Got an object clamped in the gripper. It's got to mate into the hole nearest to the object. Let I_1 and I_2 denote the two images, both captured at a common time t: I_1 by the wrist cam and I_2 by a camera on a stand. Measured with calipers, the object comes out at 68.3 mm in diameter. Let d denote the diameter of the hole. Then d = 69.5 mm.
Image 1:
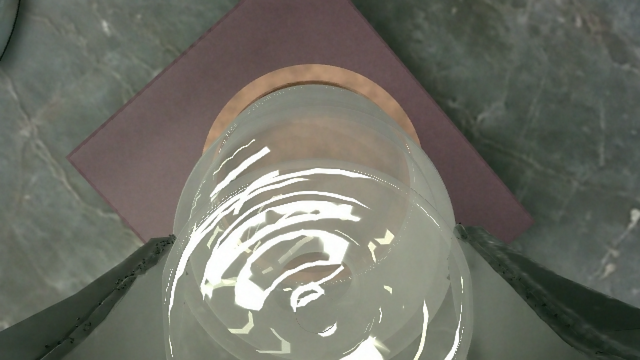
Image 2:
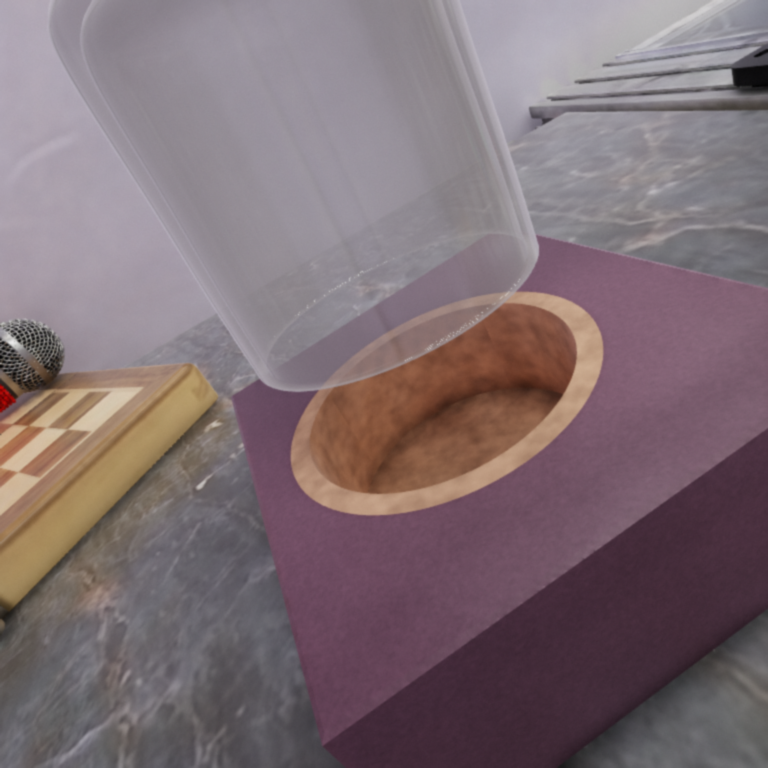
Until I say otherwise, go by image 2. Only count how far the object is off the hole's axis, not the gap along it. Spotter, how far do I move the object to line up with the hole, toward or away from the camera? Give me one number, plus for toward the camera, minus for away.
+0.7 mm
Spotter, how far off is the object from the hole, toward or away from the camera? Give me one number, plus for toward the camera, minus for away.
-0.7 mm
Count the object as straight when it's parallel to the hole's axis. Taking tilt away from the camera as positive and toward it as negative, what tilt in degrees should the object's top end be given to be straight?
-3°
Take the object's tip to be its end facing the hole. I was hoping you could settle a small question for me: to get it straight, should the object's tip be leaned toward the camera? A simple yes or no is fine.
No
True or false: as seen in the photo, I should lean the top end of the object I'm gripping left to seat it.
True
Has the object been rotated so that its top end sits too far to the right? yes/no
yes
